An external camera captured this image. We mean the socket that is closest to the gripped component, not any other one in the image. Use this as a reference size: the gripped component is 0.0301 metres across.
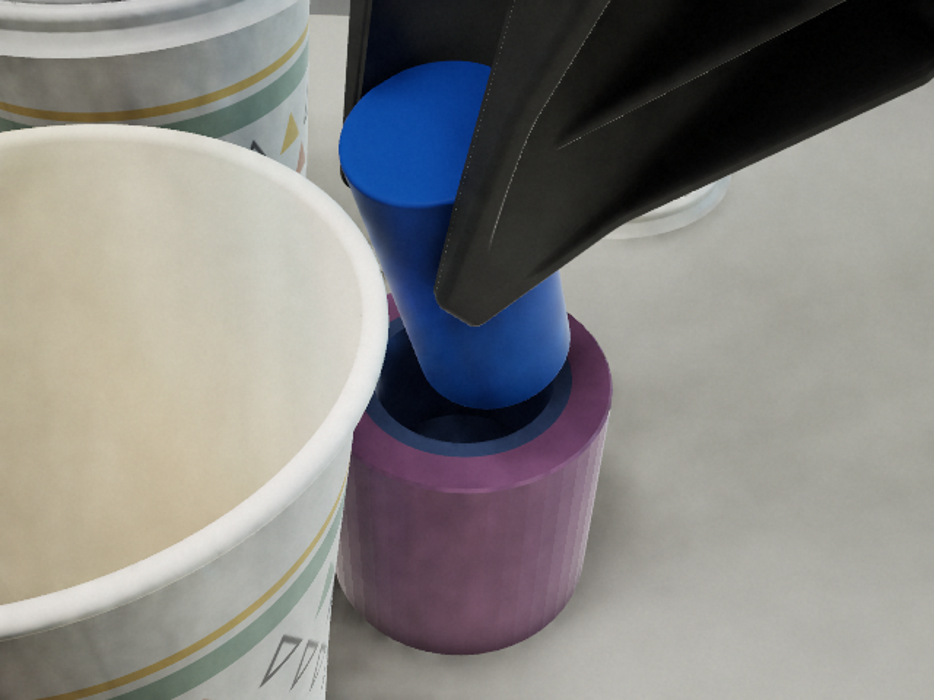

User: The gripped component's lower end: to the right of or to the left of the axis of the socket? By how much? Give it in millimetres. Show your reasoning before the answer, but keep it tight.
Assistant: Bottom at (493, 343), socket at (464, 373)
Gap along the axis ≈ 5.6 mm
Pushed straight in, it lands at (492, 363)
Its miss has a component of 28.0 px right
Scale that way ≈ 5.07 px/mm
Offset = 28.0 / 5.07 = 5.5 mm
Answer: 5.5 mm right
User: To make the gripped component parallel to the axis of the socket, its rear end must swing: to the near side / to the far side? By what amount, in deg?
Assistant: 14° to the far side
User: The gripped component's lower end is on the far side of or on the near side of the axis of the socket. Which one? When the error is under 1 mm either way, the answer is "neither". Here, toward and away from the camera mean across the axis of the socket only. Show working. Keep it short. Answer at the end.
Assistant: Bottom at (493, 343), socket at (464, 373)
Gap along the axis ≈ 5.6 mm
Pushed straight in, it lands at (492, 363)
Its miss has a component of 11.4 px to the far side
Scale that way ≈ 3.58 px/mm
Offset = 11.4 / 3.58 = 3.2 mm
Answer: far side
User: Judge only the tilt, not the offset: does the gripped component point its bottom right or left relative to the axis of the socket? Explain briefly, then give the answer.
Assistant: Bottom at (493, 343)
50 mm back along its center line: (446, 169)
If it were straight, that would be at (507, 118)
The difference has a component of 58.3 px left
At about 6.33 px/mm, that's 58.3 / 6.33 = 9.2 mm
Its rear end leans asin(9.2 / 50) = 11° that way, so its bottom points right
Answer: right
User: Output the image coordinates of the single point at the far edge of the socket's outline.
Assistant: (467, 312)
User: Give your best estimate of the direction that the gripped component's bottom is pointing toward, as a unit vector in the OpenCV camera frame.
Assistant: [0.17, 0.53, 0.83]
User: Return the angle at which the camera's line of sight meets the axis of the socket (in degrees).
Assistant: 45
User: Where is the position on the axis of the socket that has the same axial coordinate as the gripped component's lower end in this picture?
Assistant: (464, 353)
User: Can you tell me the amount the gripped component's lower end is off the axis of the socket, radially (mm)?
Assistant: 6.4
